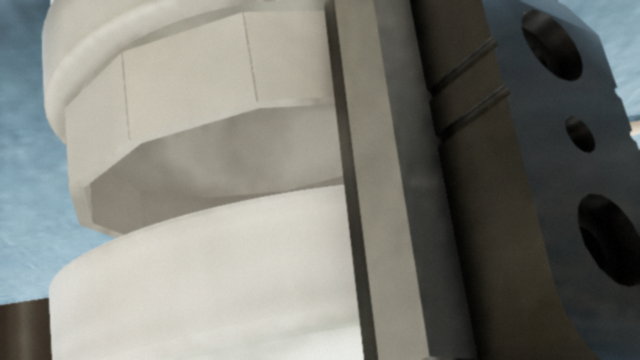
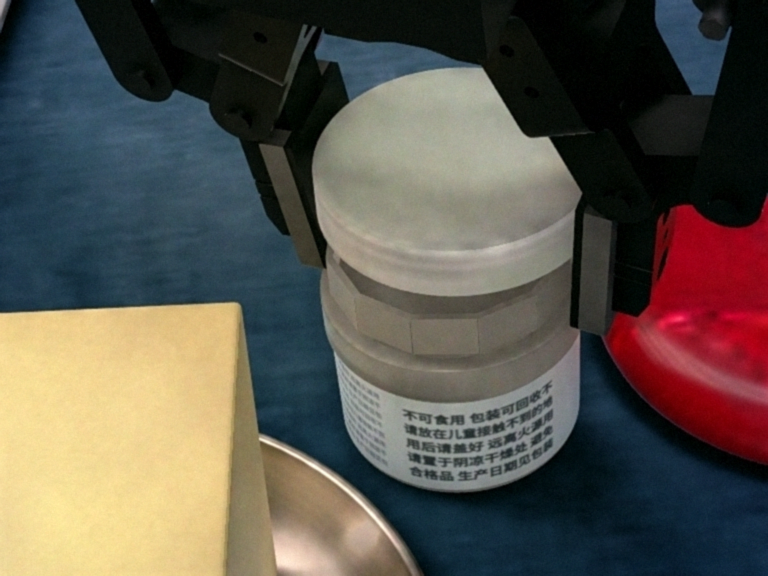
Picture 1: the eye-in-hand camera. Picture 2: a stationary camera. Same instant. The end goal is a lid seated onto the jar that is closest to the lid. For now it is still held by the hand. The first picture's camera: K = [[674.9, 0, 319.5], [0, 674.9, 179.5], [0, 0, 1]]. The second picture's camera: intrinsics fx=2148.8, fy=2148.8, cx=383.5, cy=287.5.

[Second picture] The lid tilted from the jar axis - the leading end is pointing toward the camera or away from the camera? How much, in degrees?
0°
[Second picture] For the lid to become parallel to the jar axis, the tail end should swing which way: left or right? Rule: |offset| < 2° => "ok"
ok
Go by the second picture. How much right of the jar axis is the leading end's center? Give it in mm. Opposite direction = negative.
2.4
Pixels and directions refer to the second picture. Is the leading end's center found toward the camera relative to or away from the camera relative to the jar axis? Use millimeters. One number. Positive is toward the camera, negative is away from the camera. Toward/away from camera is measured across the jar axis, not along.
-0.6
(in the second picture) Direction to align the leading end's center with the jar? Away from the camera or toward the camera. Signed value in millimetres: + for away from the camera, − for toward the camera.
-0.6
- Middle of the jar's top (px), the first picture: (279, 191)
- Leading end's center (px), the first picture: (293, 262)
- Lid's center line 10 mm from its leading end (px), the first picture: (308, 350)
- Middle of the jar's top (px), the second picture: (448, 234)
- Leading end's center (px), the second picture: (459, 199)
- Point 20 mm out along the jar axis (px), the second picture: (442, 151)
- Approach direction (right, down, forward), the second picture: [0.08, 0.72, 0.69]
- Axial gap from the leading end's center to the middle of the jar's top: 7.9 mm
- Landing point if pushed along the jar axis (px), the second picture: (461, 231)
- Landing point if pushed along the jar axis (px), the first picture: (282, 197)
